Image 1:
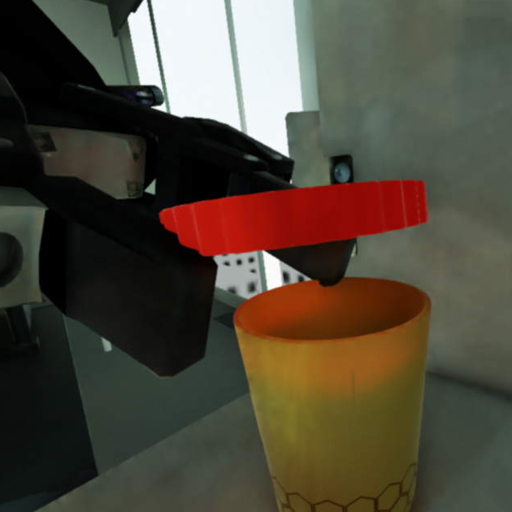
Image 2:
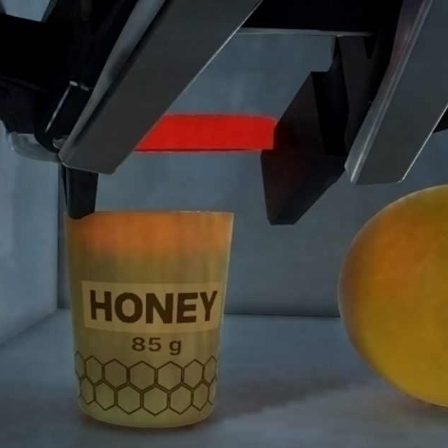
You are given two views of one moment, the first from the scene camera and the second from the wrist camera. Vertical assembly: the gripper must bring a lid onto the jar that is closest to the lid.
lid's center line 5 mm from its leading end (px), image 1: (302, 210)
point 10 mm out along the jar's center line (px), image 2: (147, 175)
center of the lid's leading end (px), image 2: (176, 150)
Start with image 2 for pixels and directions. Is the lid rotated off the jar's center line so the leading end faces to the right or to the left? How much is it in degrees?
0°
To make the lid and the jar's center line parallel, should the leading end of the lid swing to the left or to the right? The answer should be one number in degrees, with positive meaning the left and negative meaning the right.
0
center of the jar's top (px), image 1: (334, 300)
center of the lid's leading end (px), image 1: (306, 235)
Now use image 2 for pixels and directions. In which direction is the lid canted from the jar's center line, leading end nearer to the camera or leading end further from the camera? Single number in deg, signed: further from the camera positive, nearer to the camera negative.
5
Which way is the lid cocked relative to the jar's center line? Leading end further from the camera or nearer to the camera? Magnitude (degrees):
further, 5°
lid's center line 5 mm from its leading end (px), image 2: (176, 131)
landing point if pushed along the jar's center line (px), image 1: (312, 310)
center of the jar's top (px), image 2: (147, 212)
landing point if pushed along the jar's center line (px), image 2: (175, 212)
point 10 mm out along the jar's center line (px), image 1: (331, 259)
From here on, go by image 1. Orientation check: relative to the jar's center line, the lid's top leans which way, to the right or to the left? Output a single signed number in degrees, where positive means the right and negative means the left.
-4
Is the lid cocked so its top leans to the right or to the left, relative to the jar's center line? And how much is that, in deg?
left, 4°
